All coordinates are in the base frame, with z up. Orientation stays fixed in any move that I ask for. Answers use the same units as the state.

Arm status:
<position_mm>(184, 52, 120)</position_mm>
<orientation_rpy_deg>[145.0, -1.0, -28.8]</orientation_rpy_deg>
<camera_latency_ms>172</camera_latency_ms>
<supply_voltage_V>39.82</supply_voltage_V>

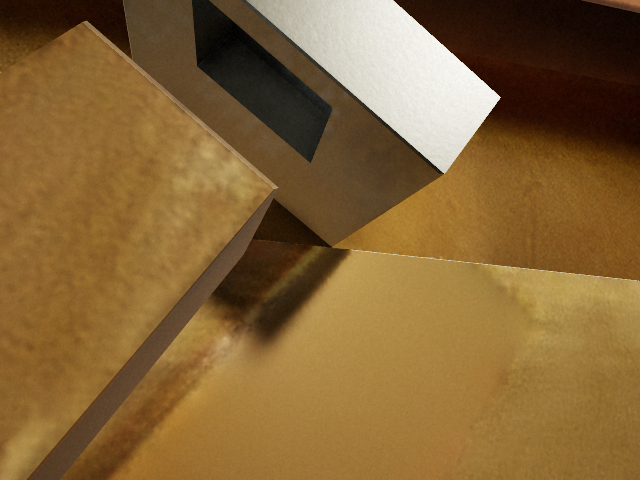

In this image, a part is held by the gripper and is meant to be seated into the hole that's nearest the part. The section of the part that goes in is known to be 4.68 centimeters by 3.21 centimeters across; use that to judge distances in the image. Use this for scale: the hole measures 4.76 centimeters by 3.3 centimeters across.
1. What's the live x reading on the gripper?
184 mm
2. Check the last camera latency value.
172 ms
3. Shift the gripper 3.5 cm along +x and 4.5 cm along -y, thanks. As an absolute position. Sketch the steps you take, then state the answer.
Now at (184, 52, 120)
Move by (35, -45, 0)
x: 184 + 35 = 219
y: 52 - 45 = 7
z: 120 + 0 = 120
Final answer: (219, 7, 120)
